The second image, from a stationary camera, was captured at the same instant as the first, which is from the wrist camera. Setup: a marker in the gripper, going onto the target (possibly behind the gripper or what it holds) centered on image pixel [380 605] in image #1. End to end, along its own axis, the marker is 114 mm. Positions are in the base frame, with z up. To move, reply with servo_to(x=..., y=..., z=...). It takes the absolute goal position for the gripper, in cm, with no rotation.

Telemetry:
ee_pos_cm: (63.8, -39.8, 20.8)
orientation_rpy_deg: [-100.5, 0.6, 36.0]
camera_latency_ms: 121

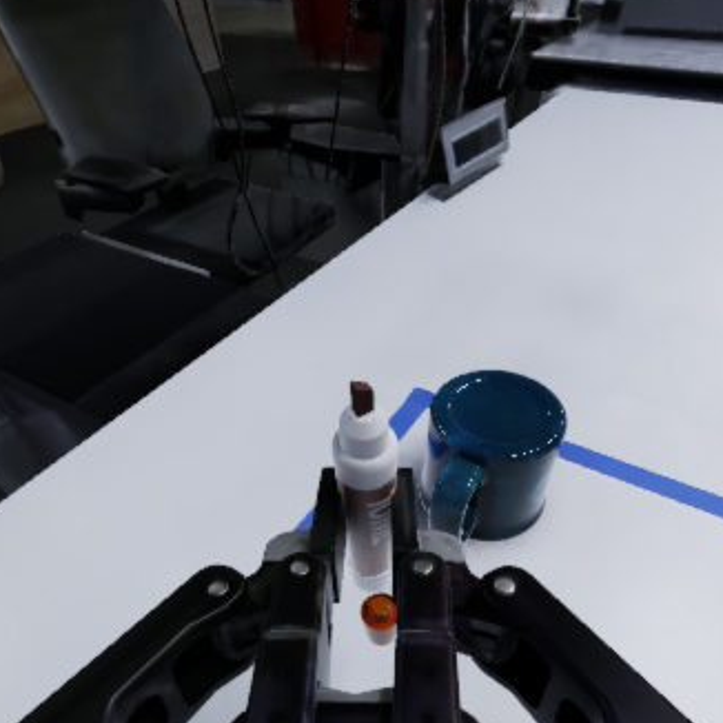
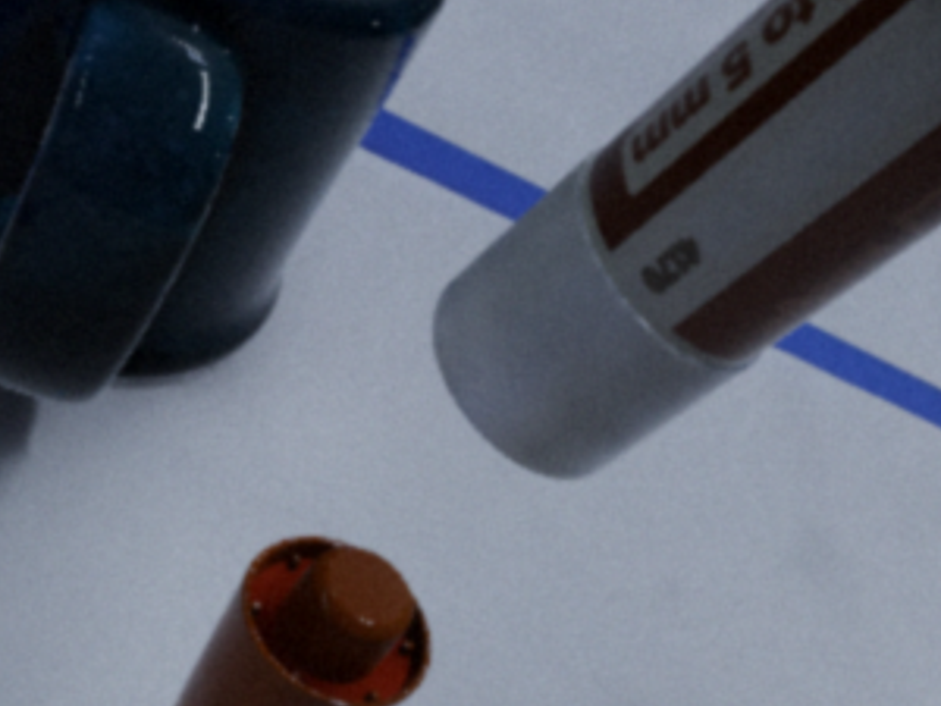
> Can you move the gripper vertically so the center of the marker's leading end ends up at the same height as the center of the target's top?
servo_to(x=63.8, y=-39.8, z=17.7)
